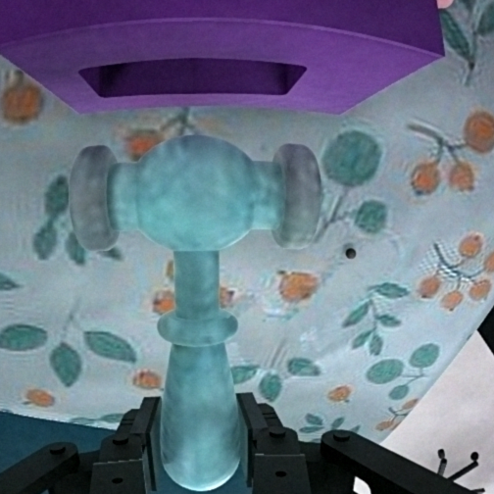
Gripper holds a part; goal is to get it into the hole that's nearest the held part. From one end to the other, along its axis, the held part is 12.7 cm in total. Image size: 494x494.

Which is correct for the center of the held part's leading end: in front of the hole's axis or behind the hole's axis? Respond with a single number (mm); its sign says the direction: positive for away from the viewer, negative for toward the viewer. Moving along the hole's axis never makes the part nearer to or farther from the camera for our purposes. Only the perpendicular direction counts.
-13
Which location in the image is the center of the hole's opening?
[192, 78]
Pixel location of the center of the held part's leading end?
[194, 136]
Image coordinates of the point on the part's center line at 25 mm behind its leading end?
[195, 213]
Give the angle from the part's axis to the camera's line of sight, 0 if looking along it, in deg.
78
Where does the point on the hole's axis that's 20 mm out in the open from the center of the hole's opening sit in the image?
[193, 130]
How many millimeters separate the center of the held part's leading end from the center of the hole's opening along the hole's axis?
25 mm
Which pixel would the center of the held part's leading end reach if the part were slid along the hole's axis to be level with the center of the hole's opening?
[193, 65]
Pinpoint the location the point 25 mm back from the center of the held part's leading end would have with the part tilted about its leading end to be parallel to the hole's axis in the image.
[195, 213]
